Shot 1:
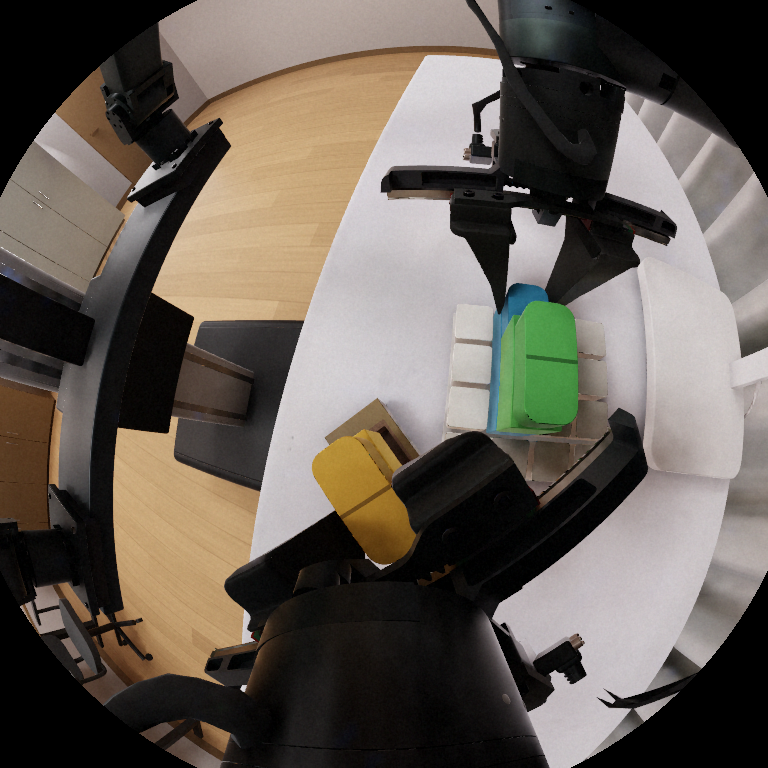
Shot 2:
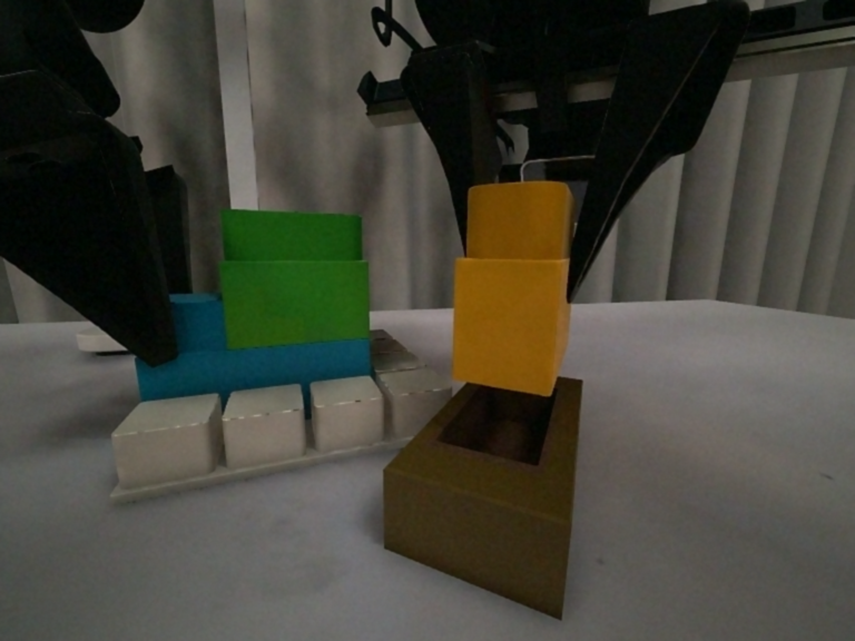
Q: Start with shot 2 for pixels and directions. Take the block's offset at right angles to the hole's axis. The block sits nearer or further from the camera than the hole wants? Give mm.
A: Further, 2.6 mm.
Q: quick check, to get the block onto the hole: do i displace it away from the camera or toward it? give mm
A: toward the camera, 2.6 mm
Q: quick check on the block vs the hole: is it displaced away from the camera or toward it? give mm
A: away from the camera, 2.6 mm
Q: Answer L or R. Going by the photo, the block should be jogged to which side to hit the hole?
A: L
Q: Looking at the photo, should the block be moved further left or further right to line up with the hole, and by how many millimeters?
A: Further left, 3.3 mm
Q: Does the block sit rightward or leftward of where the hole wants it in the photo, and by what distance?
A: Rightward, 3.3 mm
